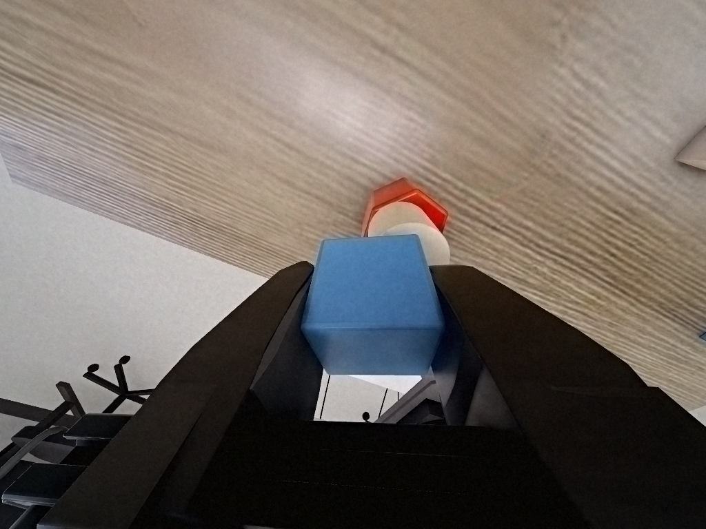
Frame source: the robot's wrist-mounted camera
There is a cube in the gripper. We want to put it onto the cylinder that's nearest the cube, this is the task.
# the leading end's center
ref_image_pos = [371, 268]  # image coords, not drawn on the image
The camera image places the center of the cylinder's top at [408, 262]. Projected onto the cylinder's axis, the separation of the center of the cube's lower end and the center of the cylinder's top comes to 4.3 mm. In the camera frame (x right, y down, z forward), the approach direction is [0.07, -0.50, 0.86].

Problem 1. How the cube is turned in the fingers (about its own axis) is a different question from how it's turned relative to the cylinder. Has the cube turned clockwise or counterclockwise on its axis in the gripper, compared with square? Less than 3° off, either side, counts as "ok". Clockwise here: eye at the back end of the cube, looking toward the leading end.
ok
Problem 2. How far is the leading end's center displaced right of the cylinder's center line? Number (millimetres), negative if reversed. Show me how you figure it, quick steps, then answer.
Leading end at [371, 268], cylinder at [408, 262]
Gap along the axis ≈ 4.3 mm
Pushed straight on, it lands at [370, 262]
Its miss has a component of 36.8 px left
Scale that way ≈ 2.83 px/mm
Offset = 36.8 / 2.83 = 13.0 mm
Final answer: -13.0
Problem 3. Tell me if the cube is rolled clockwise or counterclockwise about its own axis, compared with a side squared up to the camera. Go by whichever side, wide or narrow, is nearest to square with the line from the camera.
Counterclockwise
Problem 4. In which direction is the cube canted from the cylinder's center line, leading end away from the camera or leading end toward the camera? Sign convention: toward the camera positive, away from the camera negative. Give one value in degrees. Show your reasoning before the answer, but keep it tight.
Leading end at [371, 268]
20 mm back along its center line: [372, 320]
If it were straight, that would be at [371, 308]
The difference has a component of 14.1 px away from the camera
At about 2.83 px/mm, that's 14.1 / 2.83 = 5.0 mm
Its back end leans asin(5.0 / 20) = 14° that way, so its leading end points toward the camera
Final answer: 14
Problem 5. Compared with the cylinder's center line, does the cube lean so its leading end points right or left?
Right
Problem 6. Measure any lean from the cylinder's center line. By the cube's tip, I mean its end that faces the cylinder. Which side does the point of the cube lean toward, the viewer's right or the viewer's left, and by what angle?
The viewer's right, 2°
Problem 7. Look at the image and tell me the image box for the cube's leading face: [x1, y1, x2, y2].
[320, 231, 419, 295]
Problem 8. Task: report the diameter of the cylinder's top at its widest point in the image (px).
84 px
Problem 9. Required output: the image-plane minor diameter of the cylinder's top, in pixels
69 px
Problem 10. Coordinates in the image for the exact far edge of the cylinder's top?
[412, 293]
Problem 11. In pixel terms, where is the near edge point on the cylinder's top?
[403, 223]
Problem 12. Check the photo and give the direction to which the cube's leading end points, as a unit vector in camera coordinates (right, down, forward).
[0.04, -0.70, 0.71]
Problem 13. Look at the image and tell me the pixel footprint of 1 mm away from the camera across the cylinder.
2.4
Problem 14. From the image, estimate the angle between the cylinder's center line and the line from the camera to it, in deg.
31°
